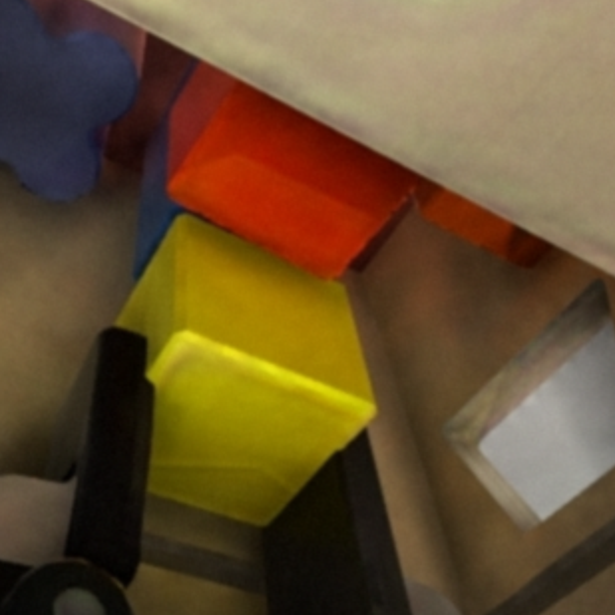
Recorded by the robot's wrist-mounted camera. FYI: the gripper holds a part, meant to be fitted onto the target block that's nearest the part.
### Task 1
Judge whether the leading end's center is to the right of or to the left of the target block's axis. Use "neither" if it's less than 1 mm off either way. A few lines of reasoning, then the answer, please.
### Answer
Leading end at (221, 315), target block at (233, 255)
Gap along the axis ≈ 21.4 mm
Pushed straight on, it lands at (217, 245)
Its miss has a component of 15.6 px to the left
Scale that way ≈ 5.34 px/mm
Offset = 15.6 / 5.34 = 2.9 mm
Final answer: Left

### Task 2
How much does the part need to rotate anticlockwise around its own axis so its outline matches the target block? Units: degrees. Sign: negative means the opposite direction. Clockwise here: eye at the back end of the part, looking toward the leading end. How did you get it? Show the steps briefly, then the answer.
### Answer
Across its leading end, its midline runs from (137, 281) to (299, 347)
Matched to the target block, that would run from (137, 280) to (298, 348)
So it's rolled about 1° anticlockwise
Final answer: -1

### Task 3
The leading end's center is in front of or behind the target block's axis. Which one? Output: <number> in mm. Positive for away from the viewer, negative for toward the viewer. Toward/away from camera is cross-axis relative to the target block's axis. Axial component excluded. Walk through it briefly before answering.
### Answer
Leading end at (221, 315), target block at (233, 255)
Gap along the axis ≈ 21.4 mm
Pushed straight on, it lands at (217, 245)
Its miss has a component of 11.1 px toward the viewer
Scale that way ≈ 4.54 px/mm
Offset = 11.1 / 4.54 = 2.4 mm
Final answer: -2.4

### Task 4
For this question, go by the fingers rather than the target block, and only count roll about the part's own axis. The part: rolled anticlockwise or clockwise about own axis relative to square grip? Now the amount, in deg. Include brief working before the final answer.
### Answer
Across its leading end, its midline runs from (137, 281) to (299, 347)
Square in the fingers, that would run from (137, 281) to (299, 347)
So it's rolled about 0°
Final answer: 0°

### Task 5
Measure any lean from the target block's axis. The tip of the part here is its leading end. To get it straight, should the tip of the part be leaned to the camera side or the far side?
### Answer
Lean it 2° to the far side.

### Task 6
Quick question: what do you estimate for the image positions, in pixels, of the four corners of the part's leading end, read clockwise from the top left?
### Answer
(180, 207), (350, 284), (254, 401), (100, 344)

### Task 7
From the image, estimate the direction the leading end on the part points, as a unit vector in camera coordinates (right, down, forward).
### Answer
[-0.02, -0.66, 0.75]

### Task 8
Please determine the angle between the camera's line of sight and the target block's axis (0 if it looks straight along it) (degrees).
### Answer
33°

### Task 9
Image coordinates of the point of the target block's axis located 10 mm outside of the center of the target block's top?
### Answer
(236, 286)

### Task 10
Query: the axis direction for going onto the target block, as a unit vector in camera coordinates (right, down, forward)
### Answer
[-0.03, -0.63, 0.77]

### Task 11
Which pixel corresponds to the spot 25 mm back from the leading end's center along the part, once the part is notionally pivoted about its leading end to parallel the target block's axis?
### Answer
(228, 425)

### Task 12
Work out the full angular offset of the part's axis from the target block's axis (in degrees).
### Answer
2°
